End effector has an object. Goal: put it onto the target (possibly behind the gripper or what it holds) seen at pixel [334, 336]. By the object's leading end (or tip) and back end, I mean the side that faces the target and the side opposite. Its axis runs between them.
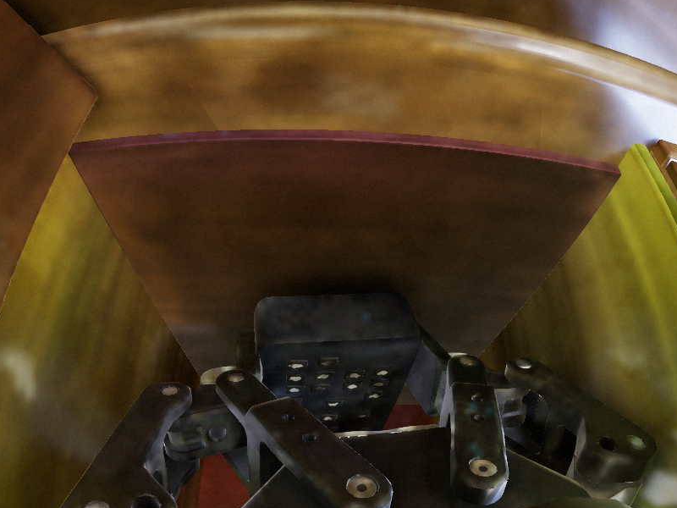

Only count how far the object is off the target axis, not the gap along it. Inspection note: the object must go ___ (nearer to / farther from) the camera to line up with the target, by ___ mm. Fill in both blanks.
Nearer to, 11.9 mm
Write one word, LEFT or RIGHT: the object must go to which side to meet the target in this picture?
RIGHT
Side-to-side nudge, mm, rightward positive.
8.2 mm
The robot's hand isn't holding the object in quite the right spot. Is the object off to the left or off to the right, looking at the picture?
It's off to the left.
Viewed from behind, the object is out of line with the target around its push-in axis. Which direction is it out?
Clockwise
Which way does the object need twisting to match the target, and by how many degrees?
Counterclockwise, 5°
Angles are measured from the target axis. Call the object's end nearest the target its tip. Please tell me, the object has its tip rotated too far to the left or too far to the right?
Too far to the left.
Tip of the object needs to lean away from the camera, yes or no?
No
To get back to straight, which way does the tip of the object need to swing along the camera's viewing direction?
Toward the camera
